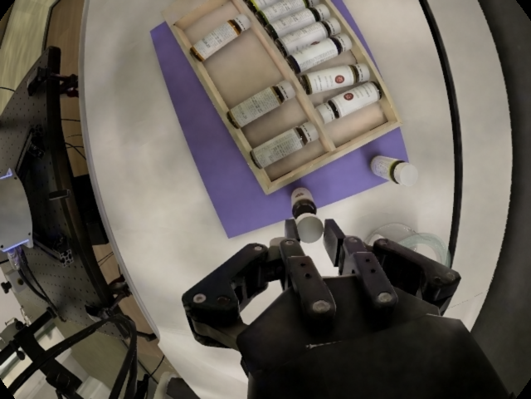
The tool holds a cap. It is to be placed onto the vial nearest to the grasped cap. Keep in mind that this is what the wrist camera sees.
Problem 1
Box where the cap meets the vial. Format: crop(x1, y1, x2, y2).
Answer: crop(240, 170, 340, 270)
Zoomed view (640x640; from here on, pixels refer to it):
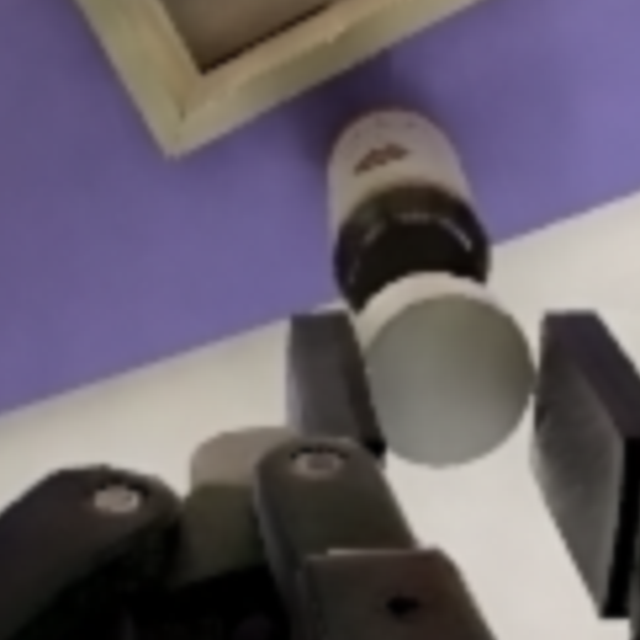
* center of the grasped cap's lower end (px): (429, 352)
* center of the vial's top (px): (416, 283)
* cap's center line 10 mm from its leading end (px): (442, 374)
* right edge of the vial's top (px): (478, 269)
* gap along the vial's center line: 27.5 mm
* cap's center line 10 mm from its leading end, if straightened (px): (435, 384)
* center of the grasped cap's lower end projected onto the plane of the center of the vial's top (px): (414, 281)
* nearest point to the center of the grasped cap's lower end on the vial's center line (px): (431, 354)

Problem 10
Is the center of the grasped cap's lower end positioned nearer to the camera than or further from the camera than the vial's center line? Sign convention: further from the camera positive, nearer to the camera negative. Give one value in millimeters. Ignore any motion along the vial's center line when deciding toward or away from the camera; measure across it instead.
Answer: -0.2

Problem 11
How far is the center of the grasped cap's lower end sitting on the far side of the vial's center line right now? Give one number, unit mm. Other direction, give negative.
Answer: -0.2

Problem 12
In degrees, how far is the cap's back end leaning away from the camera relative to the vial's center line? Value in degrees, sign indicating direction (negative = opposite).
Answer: -5

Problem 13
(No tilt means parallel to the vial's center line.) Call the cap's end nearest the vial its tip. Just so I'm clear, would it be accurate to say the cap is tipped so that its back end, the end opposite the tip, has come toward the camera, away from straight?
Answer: Yes

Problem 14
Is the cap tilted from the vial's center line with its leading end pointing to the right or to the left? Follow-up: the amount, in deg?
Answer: 6° left

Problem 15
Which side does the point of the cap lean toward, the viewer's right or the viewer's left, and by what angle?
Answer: The viewer's left, 6°
